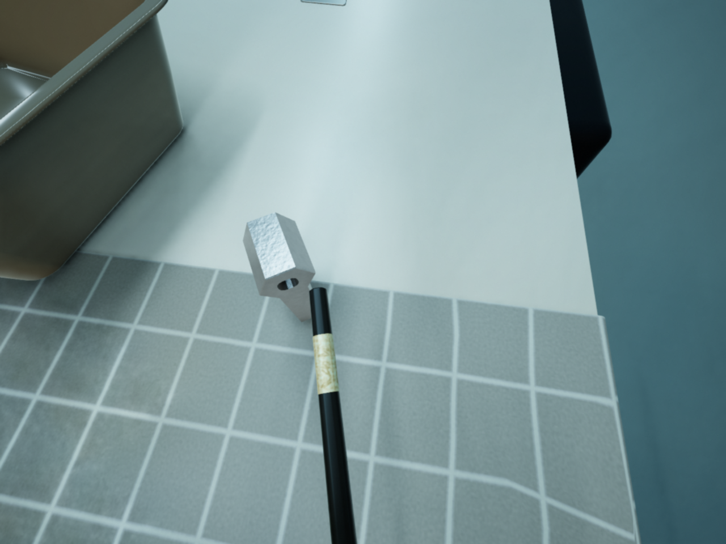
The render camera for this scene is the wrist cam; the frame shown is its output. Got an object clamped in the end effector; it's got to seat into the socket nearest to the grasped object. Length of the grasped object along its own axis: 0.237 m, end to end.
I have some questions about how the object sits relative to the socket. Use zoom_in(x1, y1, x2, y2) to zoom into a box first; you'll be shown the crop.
zoom_in(220, 190, 410, 380)
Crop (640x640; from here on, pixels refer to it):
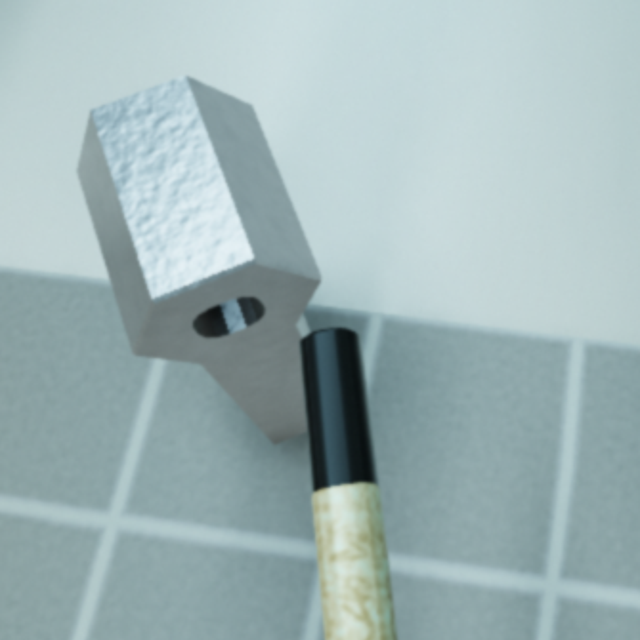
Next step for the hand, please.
Swing the object's tail end 14° right and 3° to the near side, pivoting on its leading end. Move the object 11 mm left and 15 mm to the far side. Then guide it straight in.
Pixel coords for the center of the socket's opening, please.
(229, 317)
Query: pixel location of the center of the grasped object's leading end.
(330, 336)
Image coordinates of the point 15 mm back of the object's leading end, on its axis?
(342, 458)
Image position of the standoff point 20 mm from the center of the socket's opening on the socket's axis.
(275, 448)
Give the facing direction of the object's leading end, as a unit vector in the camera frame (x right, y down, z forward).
[-0.15, -0.91, 0.39]
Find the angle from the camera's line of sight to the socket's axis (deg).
64
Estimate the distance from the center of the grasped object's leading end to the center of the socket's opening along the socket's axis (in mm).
15
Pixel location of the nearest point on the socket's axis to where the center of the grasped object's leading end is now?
(262, 411)
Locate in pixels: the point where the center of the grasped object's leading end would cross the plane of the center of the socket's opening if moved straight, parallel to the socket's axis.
(290, 238)
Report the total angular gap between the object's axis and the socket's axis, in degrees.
15
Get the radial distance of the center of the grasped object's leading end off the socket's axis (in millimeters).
19
